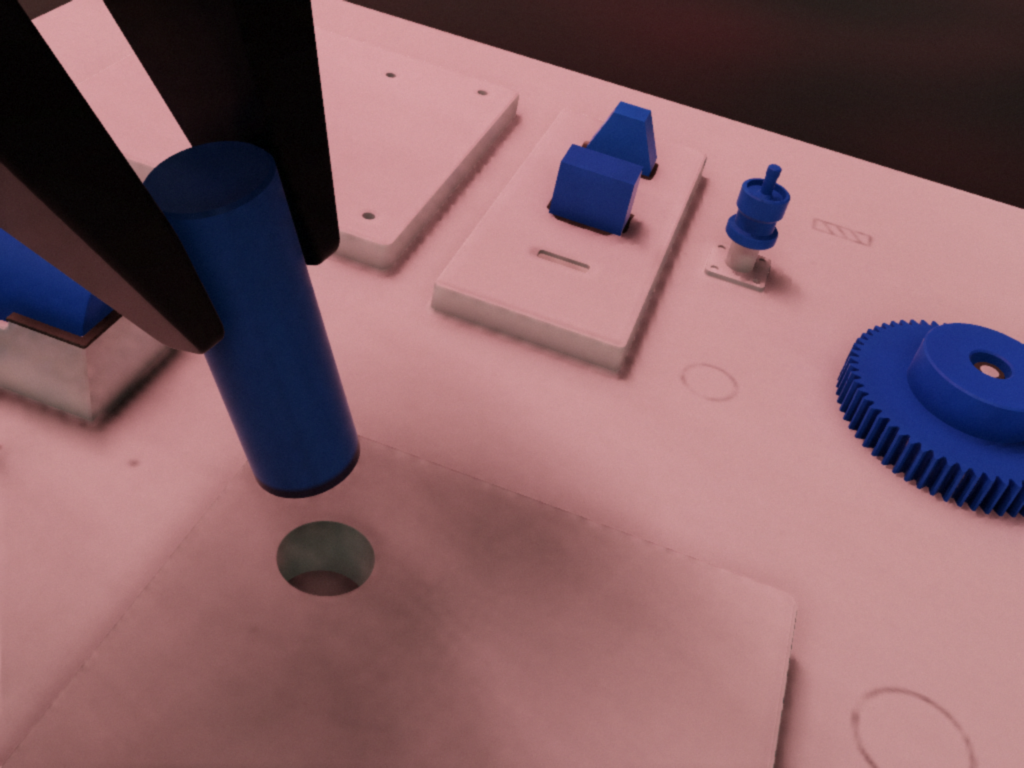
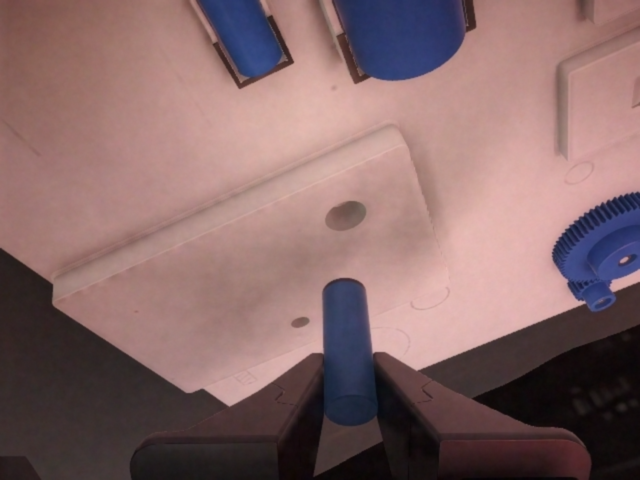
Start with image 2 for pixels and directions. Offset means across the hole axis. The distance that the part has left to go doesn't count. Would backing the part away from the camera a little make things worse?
Yes

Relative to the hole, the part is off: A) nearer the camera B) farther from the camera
B

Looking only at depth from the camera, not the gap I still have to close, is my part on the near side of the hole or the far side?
It's on the far side.

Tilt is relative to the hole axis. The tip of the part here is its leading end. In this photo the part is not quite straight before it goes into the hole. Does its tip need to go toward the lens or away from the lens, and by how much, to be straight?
Toward the lens, 13°

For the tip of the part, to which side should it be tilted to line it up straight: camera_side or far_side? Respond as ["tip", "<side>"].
["tip", "camera_side"]

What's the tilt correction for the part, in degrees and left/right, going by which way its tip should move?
10° left

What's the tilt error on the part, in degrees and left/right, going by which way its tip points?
10° right

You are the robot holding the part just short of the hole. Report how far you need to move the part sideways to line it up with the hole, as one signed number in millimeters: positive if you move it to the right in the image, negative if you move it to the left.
+10.5 mm

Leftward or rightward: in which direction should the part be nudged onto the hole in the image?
Rightward

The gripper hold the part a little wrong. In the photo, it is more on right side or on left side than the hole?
Left side
